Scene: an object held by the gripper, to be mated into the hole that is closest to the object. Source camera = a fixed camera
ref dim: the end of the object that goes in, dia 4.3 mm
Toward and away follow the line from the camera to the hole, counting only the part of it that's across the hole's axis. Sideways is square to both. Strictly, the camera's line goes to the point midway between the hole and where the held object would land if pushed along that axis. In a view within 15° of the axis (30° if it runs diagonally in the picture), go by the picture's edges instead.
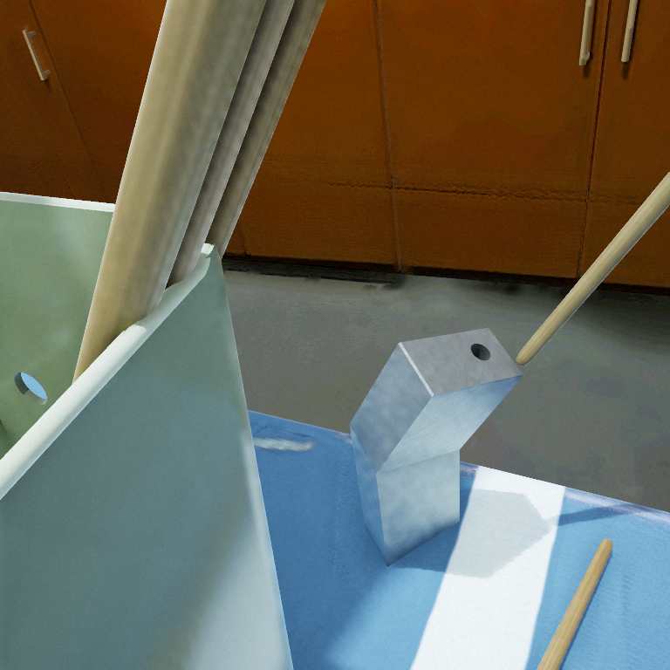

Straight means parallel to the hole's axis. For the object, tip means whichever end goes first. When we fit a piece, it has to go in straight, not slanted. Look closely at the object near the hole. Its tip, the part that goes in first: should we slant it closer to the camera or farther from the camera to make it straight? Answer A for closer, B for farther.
B

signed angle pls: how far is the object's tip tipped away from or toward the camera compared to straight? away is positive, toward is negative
-17°

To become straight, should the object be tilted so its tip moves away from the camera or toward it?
It should be tilted so its tip moves away from the camera.

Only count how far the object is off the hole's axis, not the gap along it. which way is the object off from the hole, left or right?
right

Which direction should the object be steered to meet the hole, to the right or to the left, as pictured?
It should be steered to the left.

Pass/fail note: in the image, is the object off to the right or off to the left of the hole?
Off to the right
